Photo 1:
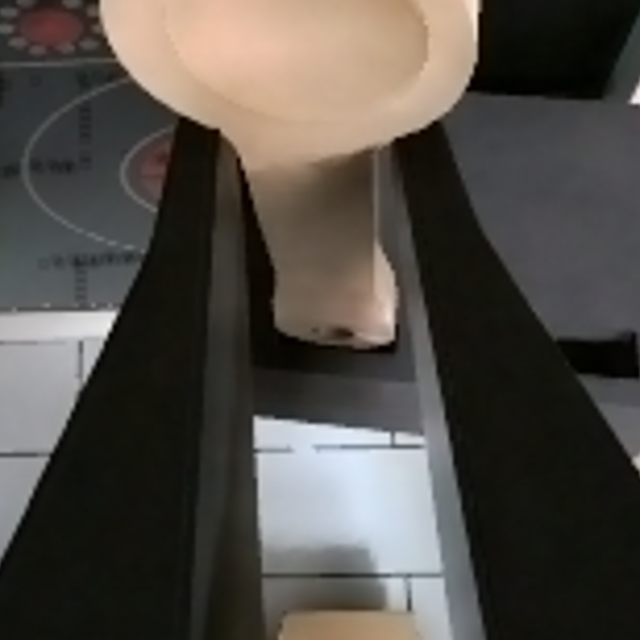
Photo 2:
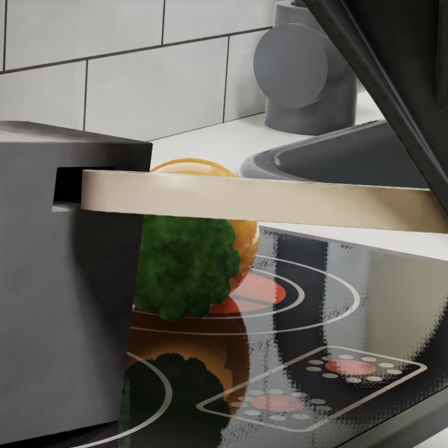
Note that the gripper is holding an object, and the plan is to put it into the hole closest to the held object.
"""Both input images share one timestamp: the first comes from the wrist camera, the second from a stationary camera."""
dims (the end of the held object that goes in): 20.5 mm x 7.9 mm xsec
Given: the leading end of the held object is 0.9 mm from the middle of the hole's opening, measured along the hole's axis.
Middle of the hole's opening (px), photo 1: (337, 325)
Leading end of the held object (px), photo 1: (337, 324)
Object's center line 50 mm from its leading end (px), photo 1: (327, 239)
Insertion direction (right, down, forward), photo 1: [0.09, 0.51, 0.85]
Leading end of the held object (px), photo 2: (87, 189)
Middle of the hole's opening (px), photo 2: (84, 188)
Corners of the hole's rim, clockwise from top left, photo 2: (57, 167), (115, 166), (109, 209), (51, 211)
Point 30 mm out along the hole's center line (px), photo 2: (211, 212)
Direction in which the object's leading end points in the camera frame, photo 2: [-0.93, -0.07, 0.36]
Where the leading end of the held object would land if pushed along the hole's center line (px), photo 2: (84, 188)
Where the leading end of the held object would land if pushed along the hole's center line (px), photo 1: (337, 325)
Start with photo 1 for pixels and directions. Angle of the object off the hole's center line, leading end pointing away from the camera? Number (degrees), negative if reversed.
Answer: +5.8
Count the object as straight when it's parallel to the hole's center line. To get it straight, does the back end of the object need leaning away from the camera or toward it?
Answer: Away from the camera
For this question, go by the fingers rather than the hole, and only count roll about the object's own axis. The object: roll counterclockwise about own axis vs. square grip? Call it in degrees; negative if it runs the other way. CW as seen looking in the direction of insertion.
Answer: -8.5
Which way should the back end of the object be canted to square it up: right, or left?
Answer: It should be canted right.
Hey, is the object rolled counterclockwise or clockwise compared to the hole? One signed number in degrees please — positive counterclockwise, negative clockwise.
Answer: -1.1
